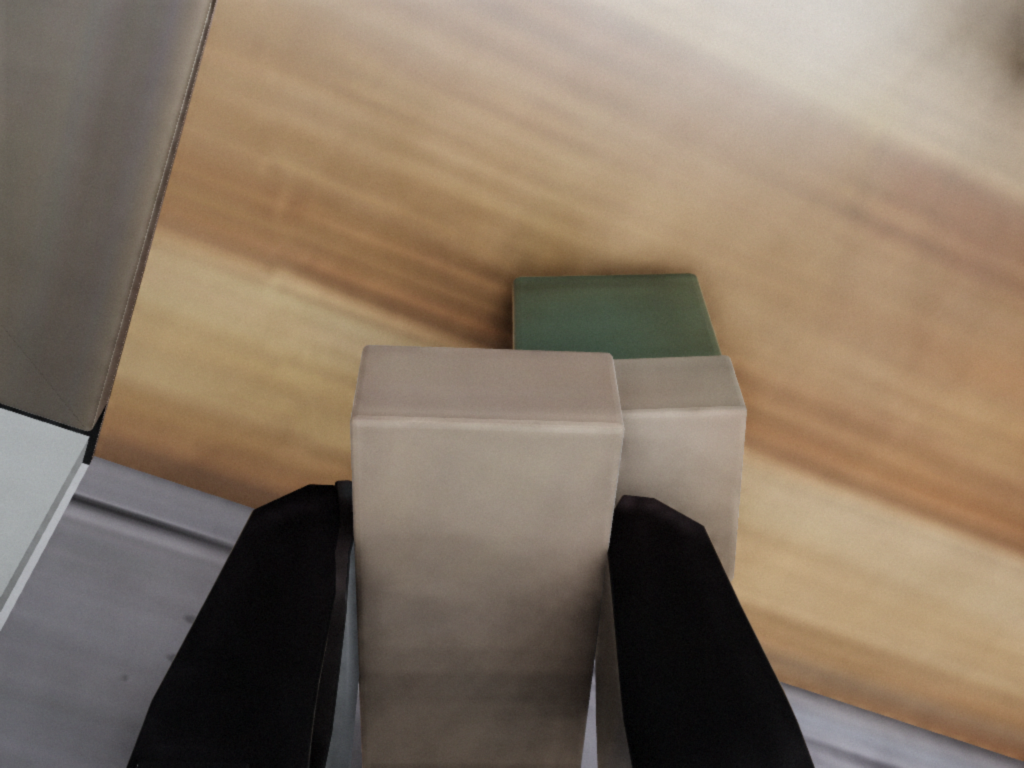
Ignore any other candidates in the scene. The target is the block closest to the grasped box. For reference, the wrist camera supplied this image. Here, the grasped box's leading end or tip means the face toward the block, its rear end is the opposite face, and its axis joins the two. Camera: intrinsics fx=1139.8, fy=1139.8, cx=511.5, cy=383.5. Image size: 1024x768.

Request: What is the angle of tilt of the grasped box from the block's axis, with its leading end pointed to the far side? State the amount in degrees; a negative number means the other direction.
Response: -2
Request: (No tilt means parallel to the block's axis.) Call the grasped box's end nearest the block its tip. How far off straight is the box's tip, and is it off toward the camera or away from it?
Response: 2°, toward the camera
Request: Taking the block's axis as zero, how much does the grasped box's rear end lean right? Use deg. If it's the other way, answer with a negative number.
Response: 1
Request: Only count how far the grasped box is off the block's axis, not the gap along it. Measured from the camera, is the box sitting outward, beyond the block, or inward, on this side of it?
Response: Inward
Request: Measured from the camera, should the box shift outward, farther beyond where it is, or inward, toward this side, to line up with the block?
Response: Outward
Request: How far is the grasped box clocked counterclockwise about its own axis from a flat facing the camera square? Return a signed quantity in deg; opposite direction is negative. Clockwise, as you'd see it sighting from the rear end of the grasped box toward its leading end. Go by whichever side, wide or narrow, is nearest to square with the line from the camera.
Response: -1
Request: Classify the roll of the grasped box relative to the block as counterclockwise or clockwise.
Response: clockwise
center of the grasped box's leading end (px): (479, 543)
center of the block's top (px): (633, 504)
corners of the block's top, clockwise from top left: (519, 415), (751, 407), (736, 585), (526, 591)
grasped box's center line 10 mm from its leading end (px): (478, 599)
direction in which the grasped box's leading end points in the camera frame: [-0.02, -0.56, 0.83]
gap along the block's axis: 9.1 mm
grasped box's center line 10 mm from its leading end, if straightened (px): (477, 596)
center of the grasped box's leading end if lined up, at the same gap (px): (639, 548)
